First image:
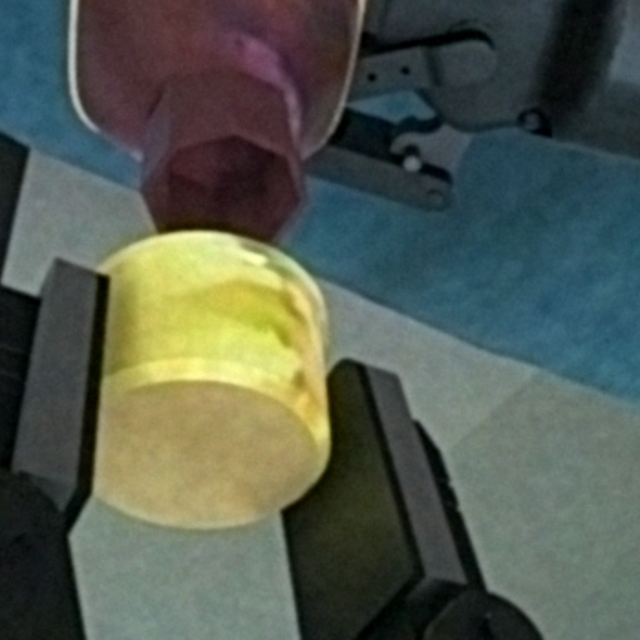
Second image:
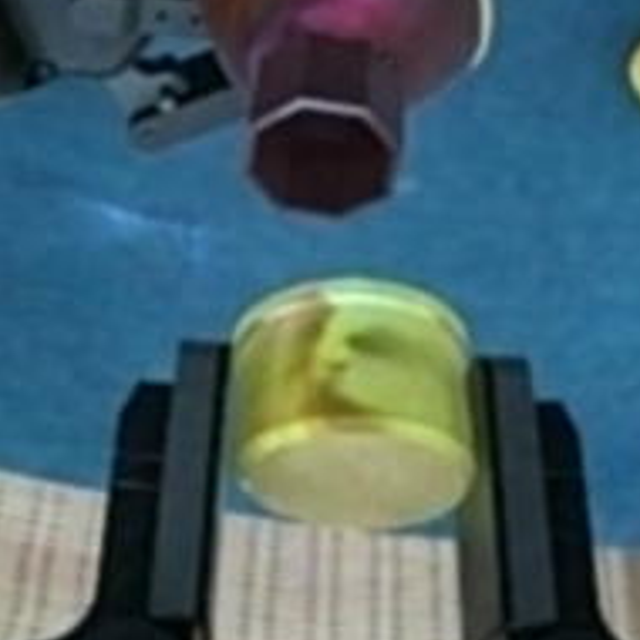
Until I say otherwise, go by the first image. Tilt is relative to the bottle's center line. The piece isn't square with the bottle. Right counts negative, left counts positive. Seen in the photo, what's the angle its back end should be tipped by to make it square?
-2°
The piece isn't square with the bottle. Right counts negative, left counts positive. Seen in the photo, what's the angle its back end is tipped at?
2°
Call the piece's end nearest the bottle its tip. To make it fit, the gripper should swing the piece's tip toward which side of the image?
Left
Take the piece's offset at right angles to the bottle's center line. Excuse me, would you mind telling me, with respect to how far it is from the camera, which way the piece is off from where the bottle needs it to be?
Too near the camera
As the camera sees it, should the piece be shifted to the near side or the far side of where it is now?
the far side
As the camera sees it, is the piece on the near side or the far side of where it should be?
the near side
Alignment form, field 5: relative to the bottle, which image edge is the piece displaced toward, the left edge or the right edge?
Left edge
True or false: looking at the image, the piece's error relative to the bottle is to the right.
False
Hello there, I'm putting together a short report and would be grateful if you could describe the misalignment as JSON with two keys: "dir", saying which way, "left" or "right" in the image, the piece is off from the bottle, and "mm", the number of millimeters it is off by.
{"dir": "left", "mm": 4.3}
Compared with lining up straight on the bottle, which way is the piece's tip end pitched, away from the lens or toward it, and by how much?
Away from the lens, 2°
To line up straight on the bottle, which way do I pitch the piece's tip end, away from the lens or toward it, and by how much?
Toward the lens, 2°
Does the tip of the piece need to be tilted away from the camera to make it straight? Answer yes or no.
no
